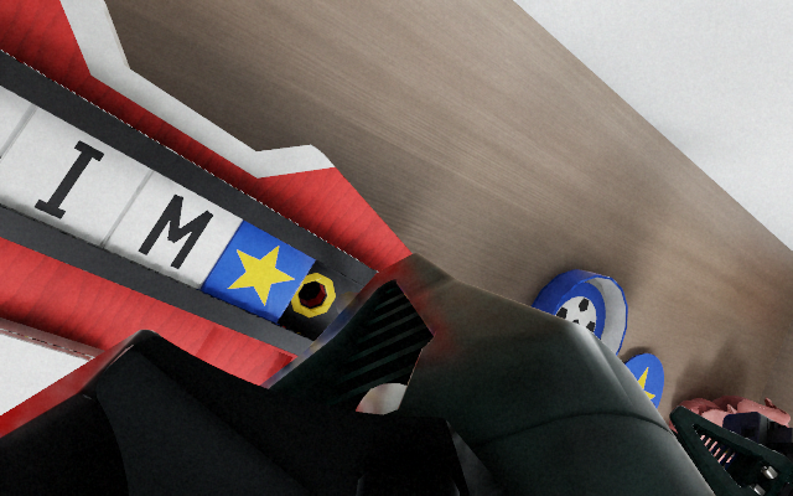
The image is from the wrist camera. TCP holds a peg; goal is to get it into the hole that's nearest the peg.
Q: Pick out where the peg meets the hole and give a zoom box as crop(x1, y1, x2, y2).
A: crop(280, 240, 420, 380)
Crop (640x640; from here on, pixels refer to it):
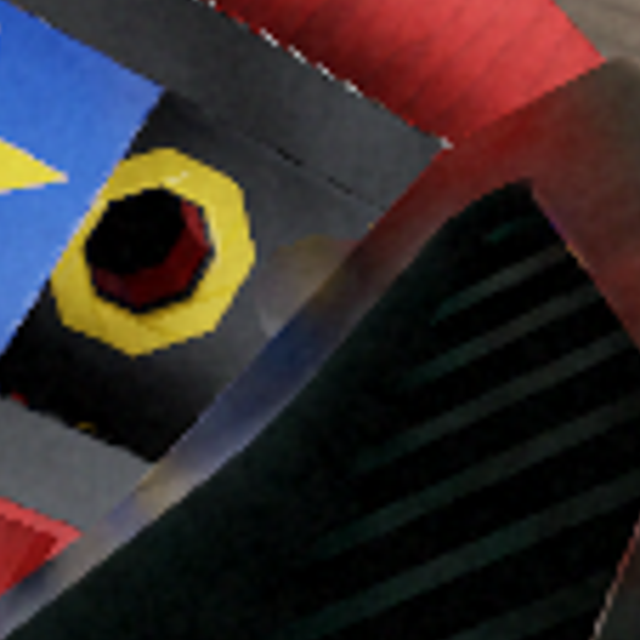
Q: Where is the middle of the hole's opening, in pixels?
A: (151, 252)
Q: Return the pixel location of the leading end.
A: (294, 291)
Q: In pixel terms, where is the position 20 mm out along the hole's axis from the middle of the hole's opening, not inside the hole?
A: (206, 328)
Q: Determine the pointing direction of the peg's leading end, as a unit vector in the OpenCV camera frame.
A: [-0.47, 0.07, 0.88]
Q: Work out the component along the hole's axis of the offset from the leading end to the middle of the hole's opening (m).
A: 0.0122 m
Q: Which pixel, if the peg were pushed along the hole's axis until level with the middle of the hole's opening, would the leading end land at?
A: (255, 248)
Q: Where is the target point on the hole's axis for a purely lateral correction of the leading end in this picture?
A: (183, 296)
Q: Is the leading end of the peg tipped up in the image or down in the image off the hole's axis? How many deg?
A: Unclear from this view: somewhere between 5° down and 41° down. I'd look again from closer, or from another side.
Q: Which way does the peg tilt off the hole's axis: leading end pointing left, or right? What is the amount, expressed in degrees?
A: Can't tell exactly from this view: somewhere between 22° left and 14° right. A closer look or another angle would help.
